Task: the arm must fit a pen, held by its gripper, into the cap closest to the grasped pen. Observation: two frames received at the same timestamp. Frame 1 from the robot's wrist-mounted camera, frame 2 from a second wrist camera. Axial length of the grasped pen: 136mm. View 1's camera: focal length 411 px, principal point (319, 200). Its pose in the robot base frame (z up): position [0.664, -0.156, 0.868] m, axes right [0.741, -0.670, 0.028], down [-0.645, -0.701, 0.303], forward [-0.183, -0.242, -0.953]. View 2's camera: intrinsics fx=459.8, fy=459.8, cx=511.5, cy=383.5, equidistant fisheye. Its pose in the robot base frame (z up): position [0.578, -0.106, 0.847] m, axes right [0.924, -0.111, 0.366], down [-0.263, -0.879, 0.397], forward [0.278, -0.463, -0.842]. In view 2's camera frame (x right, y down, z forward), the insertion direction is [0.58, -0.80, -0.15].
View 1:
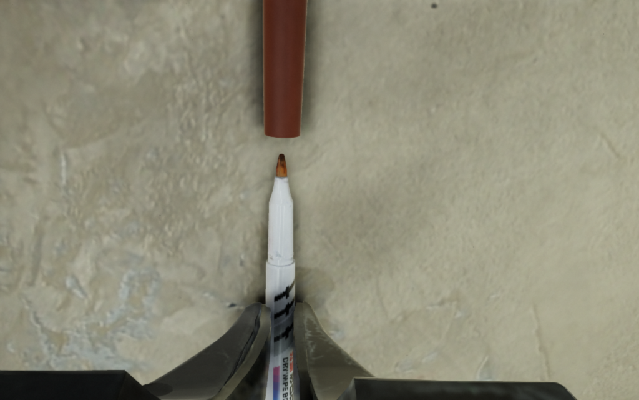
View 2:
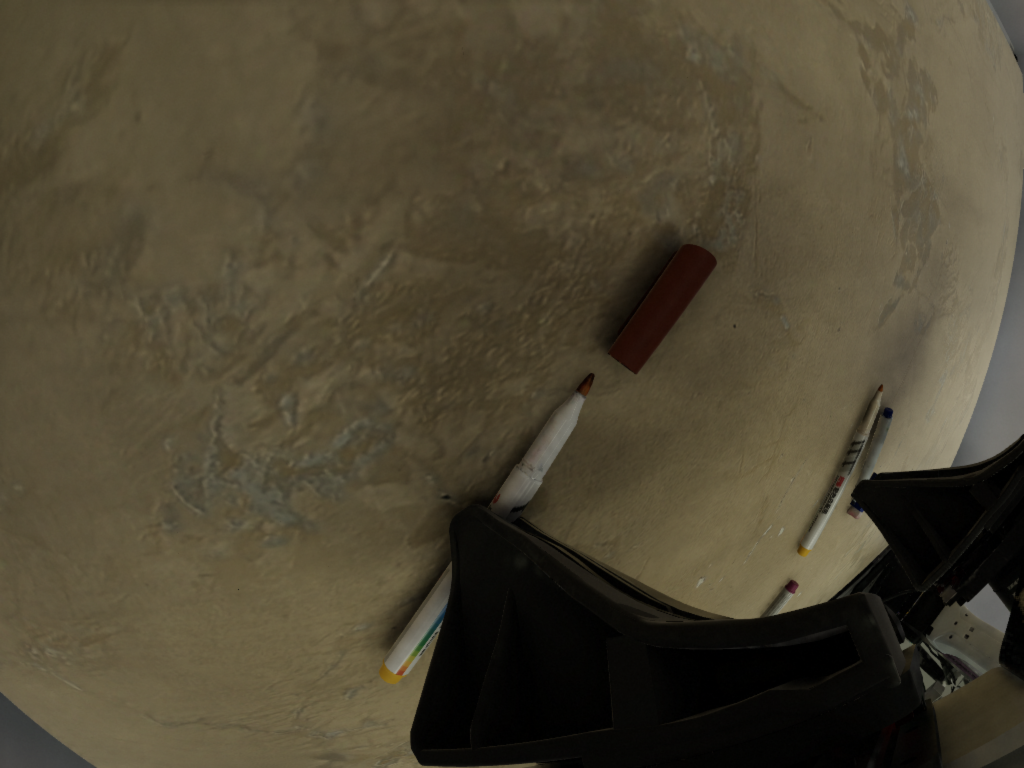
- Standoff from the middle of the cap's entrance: 7.5 mm

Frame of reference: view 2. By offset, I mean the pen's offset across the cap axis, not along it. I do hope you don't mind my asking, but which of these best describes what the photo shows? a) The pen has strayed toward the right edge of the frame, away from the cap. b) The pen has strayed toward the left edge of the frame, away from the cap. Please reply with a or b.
b

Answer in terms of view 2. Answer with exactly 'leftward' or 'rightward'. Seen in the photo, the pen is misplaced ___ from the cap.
leftward
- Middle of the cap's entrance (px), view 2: (621, 363)
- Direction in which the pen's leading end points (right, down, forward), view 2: [0.53, -0.85, -0.07]
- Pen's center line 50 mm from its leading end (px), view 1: (280, 297)
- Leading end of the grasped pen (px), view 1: (281, 153)
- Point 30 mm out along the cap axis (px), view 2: (560, 444)
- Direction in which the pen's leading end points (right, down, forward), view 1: [0.03, -0.97, -0.22]
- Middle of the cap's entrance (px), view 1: (282, 134)
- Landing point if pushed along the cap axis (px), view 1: (282, 130)
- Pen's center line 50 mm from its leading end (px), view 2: (506, 507)

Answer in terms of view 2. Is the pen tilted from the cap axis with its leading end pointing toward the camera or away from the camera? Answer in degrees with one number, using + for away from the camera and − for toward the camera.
4.1

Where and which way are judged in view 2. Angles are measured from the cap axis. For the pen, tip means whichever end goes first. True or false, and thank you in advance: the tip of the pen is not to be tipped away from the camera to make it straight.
True

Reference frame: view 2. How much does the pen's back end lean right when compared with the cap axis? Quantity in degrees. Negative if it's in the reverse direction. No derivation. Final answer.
4.9

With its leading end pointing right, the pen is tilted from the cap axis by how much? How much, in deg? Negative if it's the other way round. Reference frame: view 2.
-4.9
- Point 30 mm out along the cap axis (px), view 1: (280, 227)
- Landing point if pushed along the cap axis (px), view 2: (607, 353)

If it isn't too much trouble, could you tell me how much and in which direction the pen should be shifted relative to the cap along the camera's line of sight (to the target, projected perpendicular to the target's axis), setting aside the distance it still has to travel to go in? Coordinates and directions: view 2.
5.3 mm toward the camera
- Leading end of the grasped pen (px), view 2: (593, 373)

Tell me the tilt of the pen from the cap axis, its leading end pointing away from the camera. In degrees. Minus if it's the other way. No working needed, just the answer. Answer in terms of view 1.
6.3

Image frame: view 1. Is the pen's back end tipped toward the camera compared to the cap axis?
Yes
